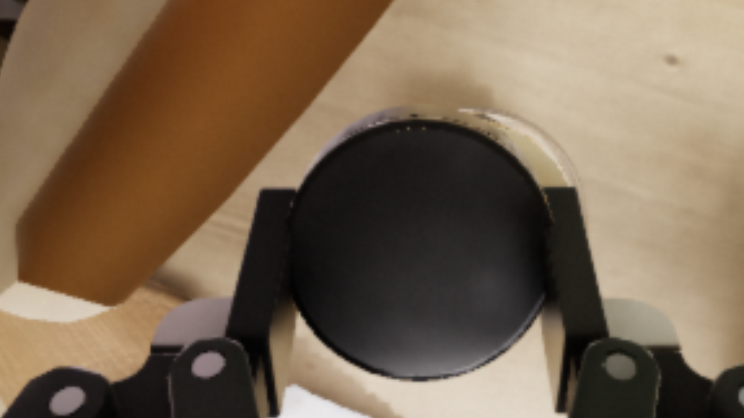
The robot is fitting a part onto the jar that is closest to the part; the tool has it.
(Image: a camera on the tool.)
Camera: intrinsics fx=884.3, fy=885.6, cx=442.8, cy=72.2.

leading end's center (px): (420, 231)
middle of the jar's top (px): (479, 222)
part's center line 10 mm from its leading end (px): (419, 248)
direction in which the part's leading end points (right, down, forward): [-0.01, -0.15, 0.99]
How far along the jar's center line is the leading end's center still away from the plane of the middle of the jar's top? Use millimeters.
Hard to tell from nearly end-on: roughly 4 to 24 mm. A side view would settle it.
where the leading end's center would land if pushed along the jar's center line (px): (420, 223)
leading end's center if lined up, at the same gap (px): (483, 230)
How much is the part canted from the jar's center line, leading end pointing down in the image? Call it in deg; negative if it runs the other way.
-11
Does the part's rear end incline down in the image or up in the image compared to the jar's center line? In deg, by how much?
11° down
